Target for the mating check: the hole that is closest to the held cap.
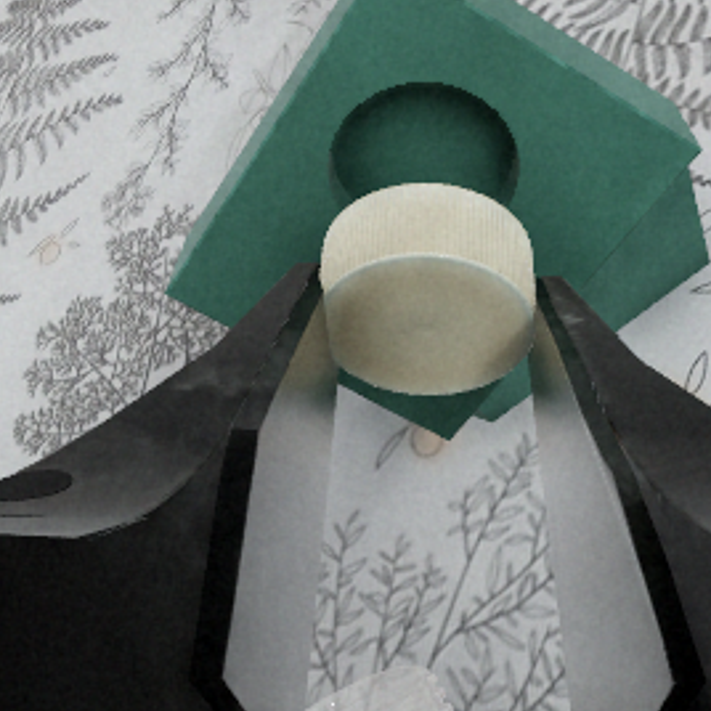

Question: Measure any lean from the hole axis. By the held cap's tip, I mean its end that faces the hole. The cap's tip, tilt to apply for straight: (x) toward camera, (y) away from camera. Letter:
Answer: y

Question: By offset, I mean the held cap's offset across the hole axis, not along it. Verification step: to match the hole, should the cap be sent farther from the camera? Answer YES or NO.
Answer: NO
